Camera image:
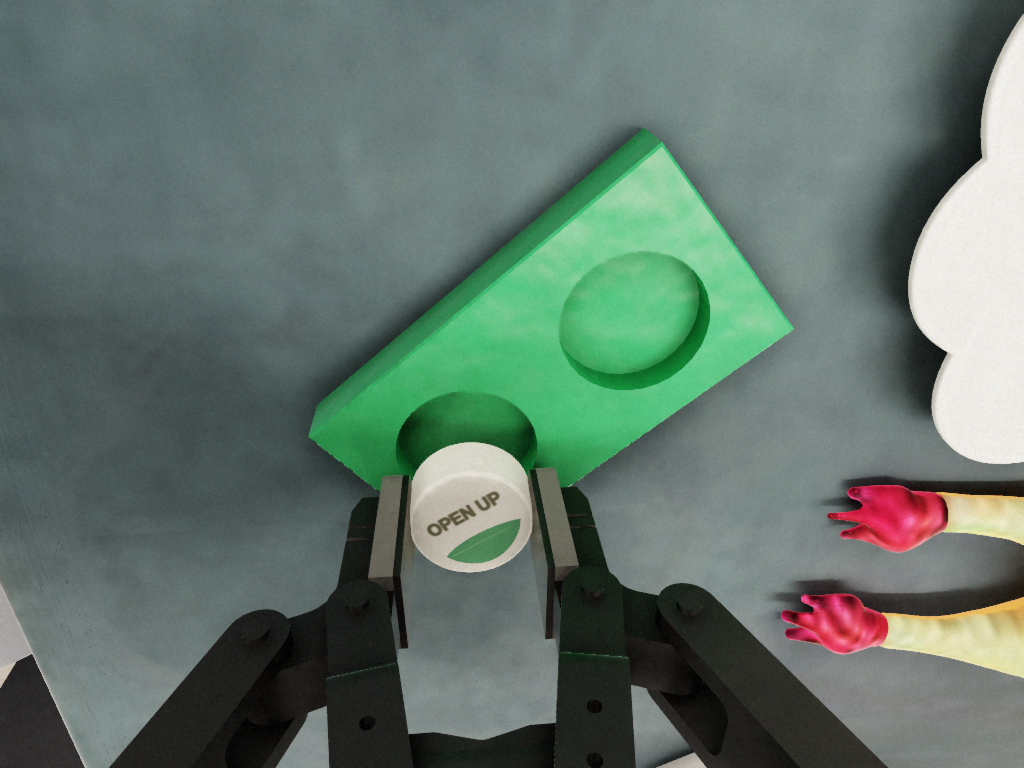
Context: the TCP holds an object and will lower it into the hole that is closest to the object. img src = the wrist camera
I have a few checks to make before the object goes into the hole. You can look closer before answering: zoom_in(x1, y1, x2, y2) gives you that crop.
zoom_in(320, 290, 640, 610)
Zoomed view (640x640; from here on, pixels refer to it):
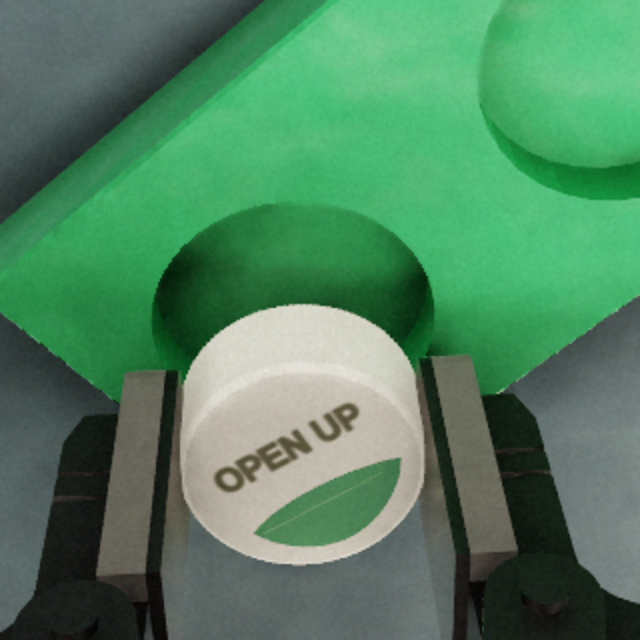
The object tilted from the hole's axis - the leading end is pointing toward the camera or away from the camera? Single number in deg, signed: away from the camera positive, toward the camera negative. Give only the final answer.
+4
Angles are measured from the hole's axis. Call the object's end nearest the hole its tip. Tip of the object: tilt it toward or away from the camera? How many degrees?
Toward, 4°
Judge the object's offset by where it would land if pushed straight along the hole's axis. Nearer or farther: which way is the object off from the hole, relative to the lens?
Farther
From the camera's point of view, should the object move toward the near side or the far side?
Toward the near side.
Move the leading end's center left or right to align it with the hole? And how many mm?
0 mm
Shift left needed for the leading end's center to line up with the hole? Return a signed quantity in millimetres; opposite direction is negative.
0
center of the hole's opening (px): [294, 322]
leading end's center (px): [300, 405]
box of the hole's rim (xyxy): [151, 201, 434, 432]
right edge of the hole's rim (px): [434, 314]
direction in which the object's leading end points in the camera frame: [-0.08, -0.44, 0.89]
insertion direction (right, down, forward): [-0.08, -0.51, 0.86]
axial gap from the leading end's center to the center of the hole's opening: 3 mm
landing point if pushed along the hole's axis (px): [299, 391]
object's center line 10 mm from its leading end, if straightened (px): [303, 456]
